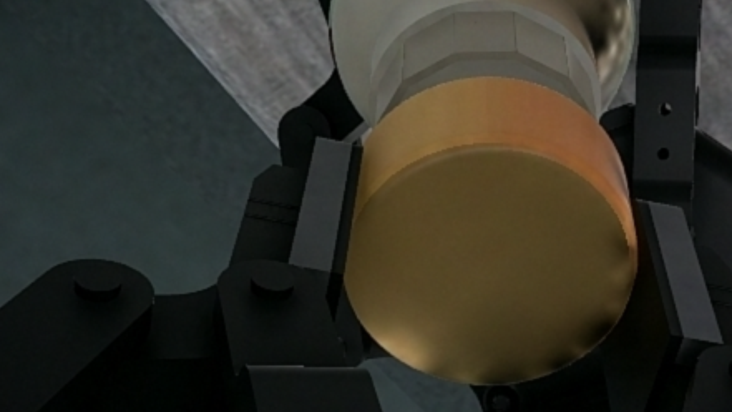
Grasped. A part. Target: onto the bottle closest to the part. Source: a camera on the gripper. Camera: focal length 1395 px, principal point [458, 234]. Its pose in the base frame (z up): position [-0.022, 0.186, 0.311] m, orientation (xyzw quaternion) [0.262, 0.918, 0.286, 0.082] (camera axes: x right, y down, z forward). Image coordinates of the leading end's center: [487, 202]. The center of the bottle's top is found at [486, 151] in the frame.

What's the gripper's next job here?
Tilt the part's back end 3° farther from the camera, pivoting on its leading end. Then push it straight on.
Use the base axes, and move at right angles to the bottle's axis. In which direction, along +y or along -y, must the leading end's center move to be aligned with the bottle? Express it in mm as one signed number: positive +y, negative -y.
-0.5
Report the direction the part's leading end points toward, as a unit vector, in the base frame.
[0.03, 0.04, -1.00]
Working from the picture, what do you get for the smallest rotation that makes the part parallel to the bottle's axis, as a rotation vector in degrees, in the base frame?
[-2, 2, 0]
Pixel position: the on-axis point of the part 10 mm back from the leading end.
[488, 238]
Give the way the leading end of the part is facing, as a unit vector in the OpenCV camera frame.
[0.00, -0.53, 0.85]
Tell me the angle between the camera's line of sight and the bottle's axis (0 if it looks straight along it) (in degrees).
31
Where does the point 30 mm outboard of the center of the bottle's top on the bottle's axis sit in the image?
[490, 267]
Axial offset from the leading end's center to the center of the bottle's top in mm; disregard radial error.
13.0 mm
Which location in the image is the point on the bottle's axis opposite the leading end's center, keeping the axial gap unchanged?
[488, 198]
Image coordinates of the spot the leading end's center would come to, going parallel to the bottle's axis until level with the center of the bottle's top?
[486, 155]
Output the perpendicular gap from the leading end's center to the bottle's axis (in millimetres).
0.7
